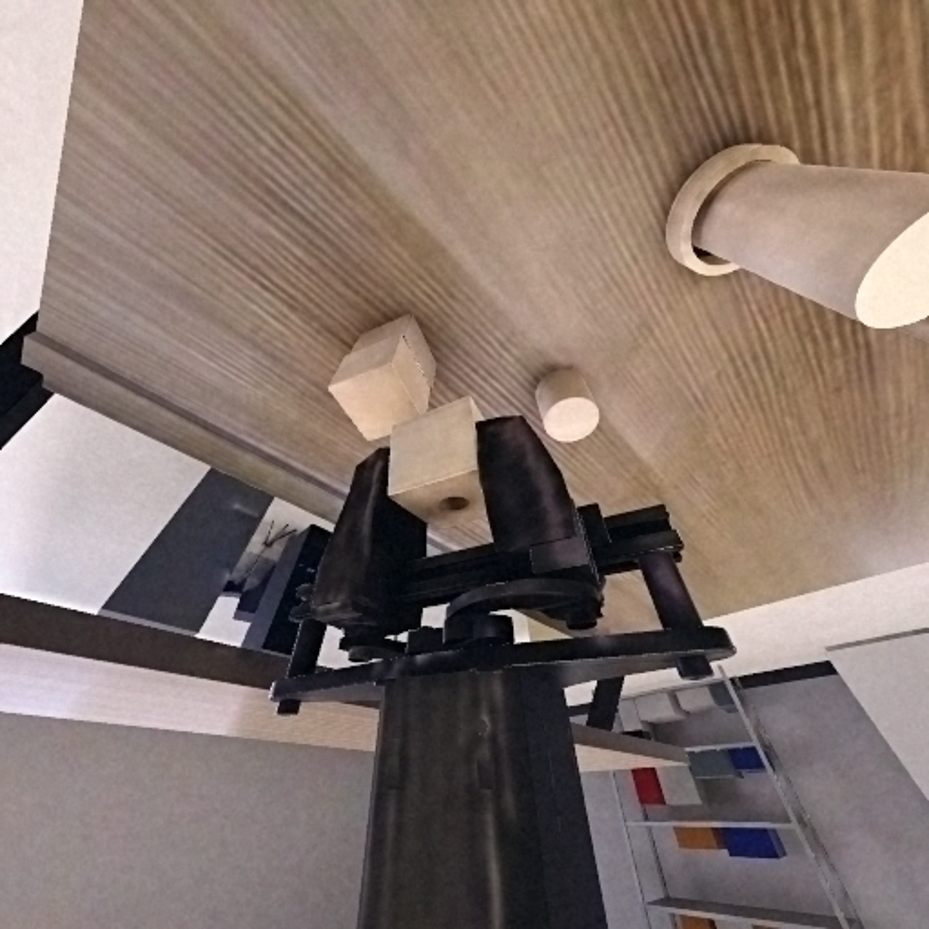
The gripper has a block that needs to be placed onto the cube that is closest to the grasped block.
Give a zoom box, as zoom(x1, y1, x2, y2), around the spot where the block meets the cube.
zoom(220, 230, 640, 650)
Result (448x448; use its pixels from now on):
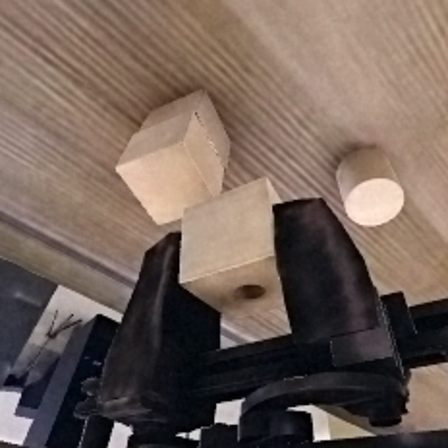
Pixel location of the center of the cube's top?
x=168, y=188
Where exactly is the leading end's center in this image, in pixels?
x=244, y=218
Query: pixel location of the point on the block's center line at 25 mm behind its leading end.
x=248, y=285
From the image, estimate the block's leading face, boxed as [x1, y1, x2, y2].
[180, 173, 300, 253]
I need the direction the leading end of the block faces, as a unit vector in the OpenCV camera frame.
[-0.08, -0.83, 0.55]
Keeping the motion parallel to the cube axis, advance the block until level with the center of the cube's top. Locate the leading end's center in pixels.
x=246, y=178
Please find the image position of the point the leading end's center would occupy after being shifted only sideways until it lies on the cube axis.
x=155, y=228
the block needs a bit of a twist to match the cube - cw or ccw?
cw
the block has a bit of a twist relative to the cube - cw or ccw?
ccw
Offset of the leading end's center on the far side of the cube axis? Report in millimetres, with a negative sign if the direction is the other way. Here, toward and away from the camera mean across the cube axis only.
-12
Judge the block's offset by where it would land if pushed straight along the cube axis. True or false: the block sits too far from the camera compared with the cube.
False
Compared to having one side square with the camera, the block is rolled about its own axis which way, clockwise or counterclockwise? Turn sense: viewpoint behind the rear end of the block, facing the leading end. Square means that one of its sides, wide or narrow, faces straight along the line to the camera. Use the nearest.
counterclockwise
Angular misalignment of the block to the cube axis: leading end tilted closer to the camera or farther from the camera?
closer
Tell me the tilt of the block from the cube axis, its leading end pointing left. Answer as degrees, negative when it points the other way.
8
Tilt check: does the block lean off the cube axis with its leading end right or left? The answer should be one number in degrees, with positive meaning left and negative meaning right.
8
